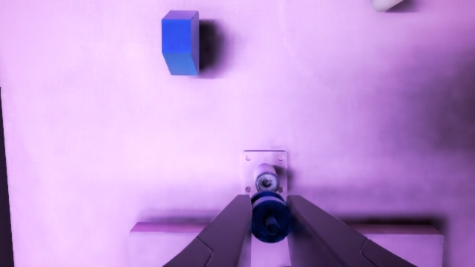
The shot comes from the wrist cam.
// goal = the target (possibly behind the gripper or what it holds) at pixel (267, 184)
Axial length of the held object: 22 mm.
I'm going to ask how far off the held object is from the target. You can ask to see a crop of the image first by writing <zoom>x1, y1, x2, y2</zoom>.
<zoom>180, 127, 320, 267</zoom>
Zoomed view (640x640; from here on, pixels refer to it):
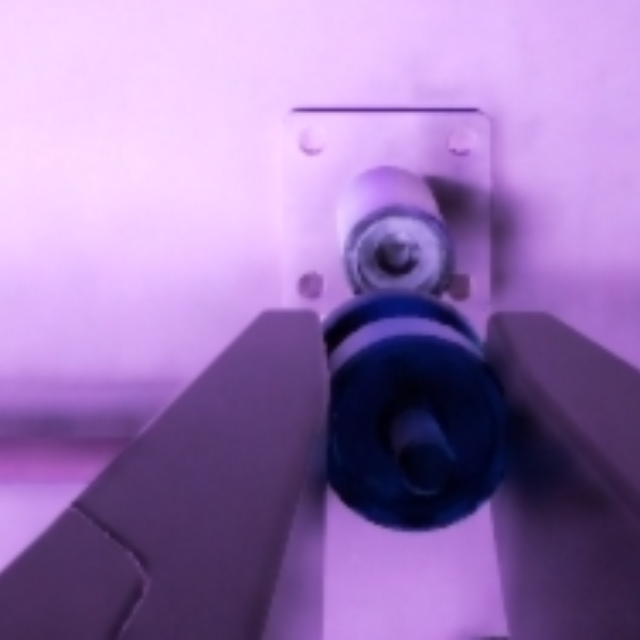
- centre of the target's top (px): [399, 261]
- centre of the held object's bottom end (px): [394, 380]
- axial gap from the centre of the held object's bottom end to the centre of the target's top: 2.5 mm
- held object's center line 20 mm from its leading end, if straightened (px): [417, 493]
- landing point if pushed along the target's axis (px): [392, 368]
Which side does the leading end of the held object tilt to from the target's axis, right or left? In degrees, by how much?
left, 2.5 degrees
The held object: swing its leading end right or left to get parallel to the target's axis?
right
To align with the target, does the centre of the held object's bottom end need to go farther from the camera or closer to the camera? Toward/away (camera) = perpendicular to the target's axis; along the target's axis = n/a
closer
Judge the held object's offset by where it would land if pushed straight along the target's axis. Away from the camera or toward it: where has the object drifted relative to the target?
Away from it
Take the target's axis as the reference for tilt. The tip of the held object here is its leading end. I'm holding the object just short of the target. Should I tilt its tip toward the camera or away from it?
Toward the camera.
